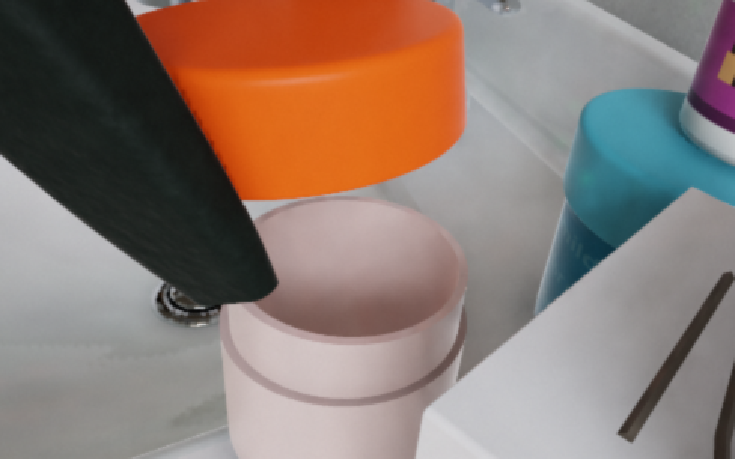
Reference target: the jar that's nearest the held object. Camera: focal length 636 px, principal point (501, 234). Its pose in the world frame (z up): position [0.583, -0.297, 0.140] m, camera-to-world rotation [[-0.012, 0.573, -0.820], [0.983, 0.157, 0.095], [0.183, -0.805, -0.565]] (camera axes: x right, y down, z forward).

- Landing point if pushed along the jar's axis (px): (304, 280)

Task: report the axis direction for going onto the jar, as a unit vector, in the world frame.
[0.00, 0.00, -1.00]
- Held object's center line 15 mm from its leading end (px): (291, 37)
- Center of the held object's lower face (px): (306, 125)
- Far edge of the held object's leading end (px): (315, 77)

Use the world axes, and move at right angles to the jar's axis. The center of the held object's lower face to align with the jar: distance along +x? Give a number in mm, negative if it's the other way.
-9
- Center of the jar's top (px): (352, 259)

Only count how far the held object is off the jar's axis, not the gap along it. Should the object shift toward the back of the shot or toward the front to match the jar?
Toward the back

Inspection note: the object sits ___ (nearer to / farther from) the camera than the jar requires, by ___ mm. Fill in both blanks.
Nearer to, 7 mm

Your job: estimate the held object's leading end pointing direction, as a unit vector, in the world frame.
[0.06, 0.18, -0.98]

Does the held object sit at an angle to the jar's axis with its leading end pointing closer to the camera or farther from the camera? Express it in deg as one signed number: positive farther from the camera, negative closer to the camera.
-6

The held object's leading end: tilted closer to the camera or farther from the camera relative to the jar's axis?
Closer

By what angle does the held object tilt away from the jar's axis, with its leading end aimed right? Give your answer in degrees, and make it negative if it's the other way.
10
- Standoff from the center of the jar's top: 35 mm

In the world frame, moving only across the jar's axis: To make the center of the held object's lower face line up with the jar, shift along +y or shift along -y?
+y
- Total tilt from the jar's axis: 11 deg
